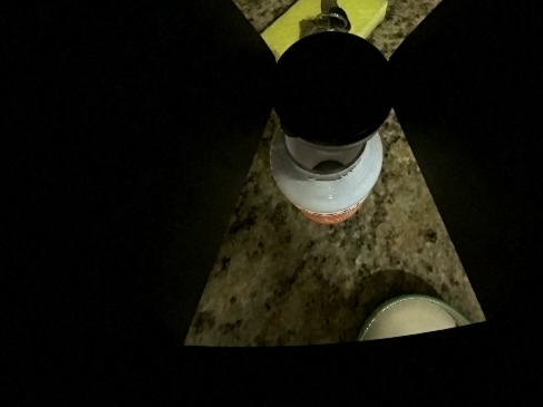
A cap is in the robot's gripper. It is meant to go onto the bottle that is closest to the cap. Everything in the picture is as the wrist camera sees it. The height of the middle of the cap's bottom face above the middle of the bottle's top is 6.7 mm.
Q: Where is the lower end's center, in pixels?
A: [333, 97]

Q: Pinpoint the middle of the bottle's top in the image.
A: [325, 130]

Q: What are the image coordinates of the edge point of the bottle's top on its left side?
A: [281, 133]

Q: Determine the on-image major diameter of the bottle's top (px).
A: 87 px

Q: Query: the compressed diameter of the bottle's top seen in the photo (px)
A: 81 px

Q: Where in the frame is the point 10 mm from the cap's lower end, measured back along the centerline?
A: [333, 86]

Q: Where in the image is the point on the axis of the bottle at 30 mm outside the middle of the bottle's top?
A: [321, 91]

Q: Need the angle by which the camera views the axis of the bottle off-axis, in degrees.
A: 21°

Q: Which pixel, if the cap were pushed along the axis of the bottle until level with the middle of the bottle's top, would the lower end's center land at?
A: [333, 105]

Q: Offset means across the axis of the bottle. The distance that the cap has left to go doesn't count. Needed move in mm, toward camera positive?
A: 10.2 mm

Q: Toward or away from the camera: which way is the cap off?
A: Away from the camera

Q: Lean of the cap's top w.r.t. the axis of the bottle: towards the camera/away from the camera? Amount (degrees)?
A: towards, 6°

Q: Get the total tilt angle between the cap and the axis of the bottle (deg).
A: 6°
